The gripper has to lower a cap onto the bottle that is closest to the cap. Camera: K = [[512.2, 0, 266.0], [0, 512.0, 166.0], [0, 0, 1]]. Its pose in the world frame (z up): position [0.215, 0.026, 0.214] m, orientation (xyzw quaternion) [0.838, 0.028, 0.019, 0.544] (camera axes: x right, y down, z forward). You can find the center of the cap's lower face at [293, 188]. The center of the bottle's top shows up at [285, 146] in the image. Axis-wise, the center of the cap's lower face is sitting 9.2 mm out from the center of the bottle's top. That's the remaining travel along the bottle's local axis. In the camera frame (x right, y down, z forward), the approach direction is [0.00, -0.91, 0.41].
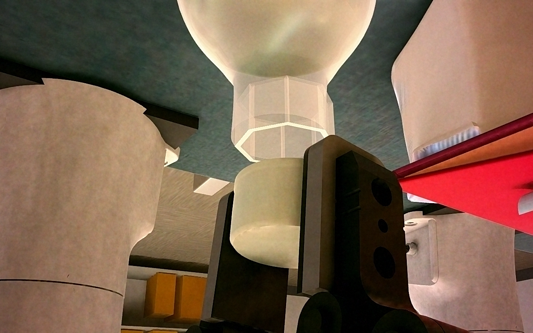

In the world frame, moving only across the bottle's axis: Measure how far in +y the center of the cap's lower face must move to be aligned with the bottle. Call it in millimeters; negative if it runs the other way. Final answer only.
+7
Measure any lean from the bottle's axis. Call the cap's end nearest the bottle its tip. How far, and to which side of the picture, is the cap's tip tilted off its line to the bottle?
4° to the right
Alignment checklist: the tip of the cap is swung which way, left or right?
right
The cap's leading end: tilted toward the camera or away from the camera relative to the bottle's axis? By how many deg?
Away, 7 degrees
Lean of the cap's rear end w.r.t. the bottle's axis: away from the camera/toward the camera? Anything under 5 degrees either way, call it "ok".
Toward
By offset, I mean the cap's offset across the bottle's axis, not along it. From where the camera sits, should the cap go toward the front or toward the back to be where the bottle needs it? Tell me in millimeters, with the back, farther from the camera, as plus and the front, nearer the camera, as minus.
-7 mm
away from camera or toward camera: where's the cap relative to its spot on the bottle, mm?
away from camera, 7 mm
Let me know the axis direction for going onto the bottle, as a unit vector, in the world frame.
[0.00, 0.00, -1.00]
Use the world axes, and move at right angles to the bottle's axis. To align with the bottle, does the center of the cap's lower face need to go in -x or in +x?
-x
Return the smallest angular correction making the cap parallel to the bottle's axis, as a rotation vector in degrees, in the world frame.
[6, 5, 0]
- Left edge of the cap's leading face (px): [234, 186]
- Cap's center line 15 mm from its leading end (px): [290, 241]
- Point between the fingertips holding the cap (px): [296, 200]
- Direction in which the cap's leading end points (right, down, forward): [0.08, -0.86, 0.50]
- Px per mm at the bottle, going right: 3.8
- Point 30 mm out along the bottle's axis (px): [287, 260]
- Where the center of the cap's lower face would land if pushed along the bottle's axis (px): [293, 157]
